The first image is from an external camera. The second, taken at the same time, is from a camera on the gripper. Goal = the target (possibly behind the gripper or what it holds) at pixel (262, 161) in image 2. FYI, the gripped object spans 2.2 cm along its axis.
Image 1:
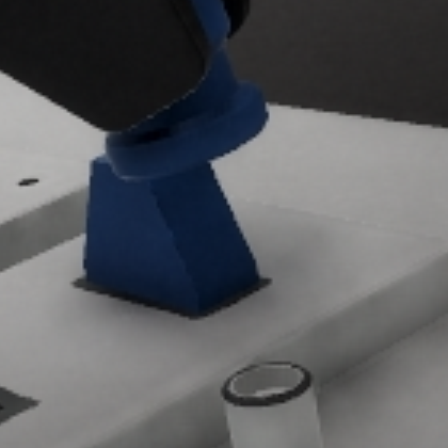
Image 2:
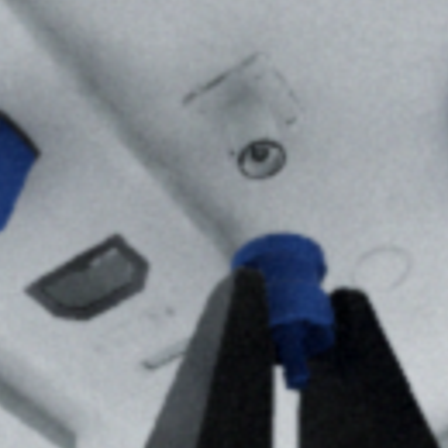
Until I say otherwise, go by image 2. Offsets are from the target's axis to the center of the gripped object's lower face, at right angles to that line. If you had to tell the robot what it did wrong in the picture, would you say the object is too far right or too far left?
I'd say it's too far left.
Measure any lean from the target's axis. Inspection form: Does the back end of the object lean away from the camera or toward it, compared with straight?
The back end leans 8.0° away from the camera.
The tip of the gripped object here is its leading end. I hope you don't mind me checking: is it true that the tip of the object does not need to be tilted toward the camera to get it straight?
Yes
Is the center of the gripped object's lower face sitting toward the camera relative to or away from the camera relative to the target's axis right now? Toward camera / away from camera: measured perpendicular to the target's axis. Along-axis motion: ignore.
Away
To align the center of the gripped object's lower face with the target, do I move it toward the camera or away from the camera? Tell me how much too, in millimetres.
Toward, 2 mm
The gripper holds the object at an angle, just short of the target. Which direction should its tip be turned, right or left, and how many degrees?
Left, 6.3 degrees
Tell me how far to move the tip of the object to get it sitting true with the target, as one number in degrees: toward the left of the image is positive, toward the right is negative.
6.3°
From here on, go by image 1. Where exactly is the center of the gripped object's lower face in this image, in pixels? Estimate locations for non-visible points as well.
[192, 147]
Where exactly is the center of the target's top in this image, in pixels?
[265, 380]
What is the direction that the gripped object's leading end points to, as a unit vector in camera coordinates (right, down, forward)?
[0.35, 0.90, 0.26]
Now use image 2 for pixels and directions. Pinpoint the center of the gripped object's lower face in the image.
[276, 261]
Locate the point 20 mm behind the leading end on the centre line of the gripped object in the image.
[296, 371]
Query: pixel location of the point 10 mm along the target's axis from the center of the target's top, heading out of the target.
[274, 196]
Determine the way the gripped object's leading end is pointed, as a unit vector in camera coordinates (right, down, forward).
[-0.17, -0.64, 0.75]
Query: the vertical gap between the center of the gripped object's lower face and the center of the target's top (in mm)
23 mm
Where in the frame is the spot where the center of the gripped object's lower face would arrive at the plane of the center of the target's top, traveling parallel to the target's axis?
[249, 173]
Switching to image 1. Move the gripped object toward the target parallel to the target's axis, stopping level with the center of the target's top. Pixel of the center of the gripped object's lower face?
[234, 377]
